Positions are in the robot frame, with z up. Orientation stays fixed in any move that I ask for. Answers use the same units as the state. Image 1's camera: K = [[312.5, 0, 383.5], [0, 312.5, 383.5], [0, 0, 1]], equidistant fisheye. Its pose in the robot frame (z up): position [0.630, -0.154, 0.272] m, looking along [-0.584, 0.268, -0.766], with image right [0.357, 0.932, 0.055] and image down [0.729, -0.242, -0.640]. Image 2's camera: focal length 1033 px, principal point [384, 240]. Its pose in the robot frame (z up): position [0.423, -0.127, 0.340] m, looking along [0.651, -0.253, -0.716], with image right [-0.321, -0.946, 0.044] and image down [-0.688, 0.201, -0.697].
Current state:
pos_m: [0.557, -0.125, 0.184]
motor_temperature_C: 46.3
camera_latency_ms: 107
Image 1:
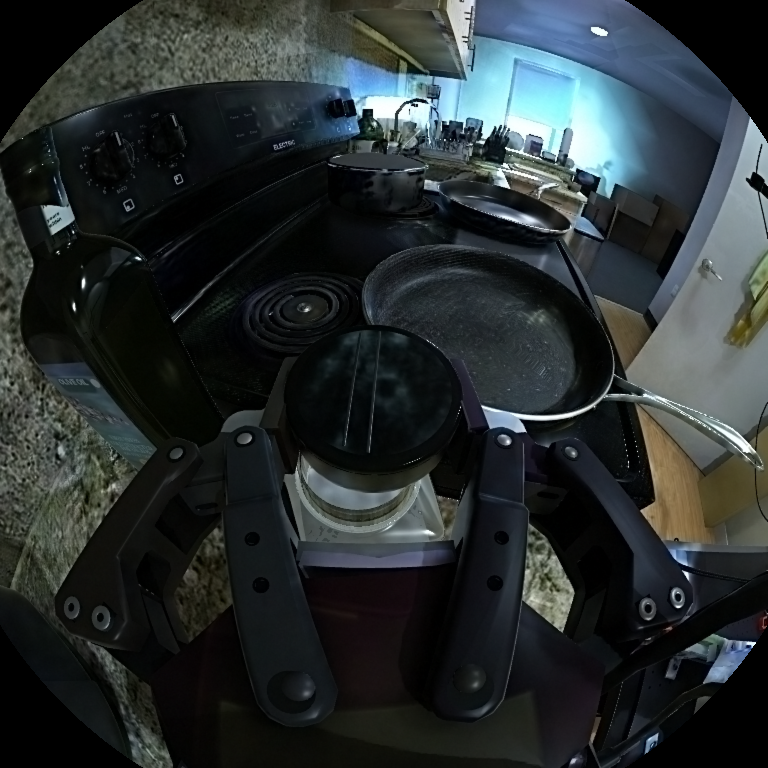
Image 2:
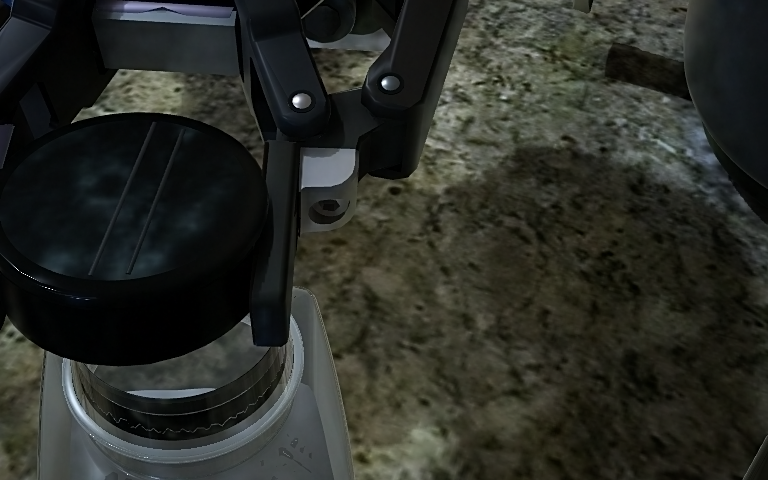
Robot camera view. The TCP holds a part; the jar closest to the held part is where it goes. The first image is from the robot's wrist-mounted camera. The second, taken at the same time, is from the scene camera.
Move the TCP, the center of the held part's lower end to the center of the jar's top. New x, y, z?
[0.559, -0.132, 0.164]
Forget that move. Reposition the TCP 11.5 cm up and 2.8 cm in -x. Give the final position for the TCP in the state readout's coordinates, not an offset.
[0.529, -0.125, 0.299]
